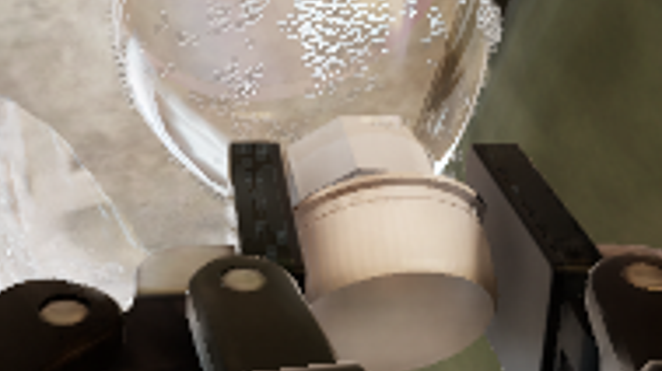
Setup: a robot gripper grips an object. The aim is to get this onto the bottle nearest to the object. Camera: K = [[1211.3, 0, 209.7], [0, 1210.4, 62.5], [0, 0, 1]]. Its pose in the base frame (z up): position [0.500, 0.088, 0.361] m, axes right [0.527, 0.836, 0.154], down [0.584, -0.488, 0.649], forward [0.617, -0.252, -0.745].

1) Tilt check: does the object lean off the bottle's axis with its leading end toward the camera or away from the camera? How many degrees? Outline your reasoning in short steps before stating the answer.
If it were straight, the object would be seen about 52° from end-on
It's seen about 58° from end-on
Its back end leans 58 - 52 = 6° away from the camera, so its leading end points toward the camera
=> toward, 6 deg
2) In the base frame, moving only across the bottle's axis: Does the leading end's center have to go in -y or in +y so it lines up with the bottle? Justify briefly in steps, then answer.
Move right ≈ -1.0 mm, along [0.26, 0.96, 0.00]
Move away from the camera ≈ 10.7 mm, along [0.96, -0.26, 0.00]
y: -1.0 × 0.96 + 10.7 × -0.26 = -3.7 mm
=> -y
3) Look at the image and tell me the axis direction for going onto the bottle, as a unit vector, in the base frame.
[0.00, 0.00, -1.00]
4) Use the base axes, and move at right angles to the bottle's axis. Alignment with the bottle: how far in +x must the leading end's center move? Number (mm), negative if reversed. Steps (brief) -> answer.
Move right ≈ -1.0 mm, along [0.26, 0.96, 0.00]
Move away from the camera ≈ 10.7 mm, along [0.96, -0.26, 0.00]
x: -1.0 × 0.26 + 10.7 × 0.96 = 10.0 mm
=> +10.0
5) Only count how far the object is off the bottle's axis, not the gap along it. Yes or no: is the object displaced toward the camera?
Yes
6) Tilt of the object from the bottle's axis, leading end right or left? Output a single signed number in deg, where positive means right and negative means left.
+5
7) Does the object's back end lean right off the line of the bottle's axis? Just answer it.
no
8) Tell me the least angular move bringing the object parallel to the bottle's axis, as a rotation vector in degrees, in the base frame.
[-7, -4, 0]
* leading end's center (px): (376, 236)
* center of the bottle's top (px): (364, 224)
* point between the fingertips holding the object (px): (368, 208)
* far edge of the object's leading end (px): (395, 289)
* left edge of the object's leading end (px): (268, 261)
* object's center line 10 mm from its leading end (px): (390, 300)
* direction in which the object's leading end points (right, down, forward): [-0.09, -0.74, 0.66]
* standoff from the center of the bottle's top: 11.2 mm
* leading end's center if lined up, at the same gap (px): (384, 283)
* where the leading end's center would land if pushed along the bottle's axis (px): (356, 177)
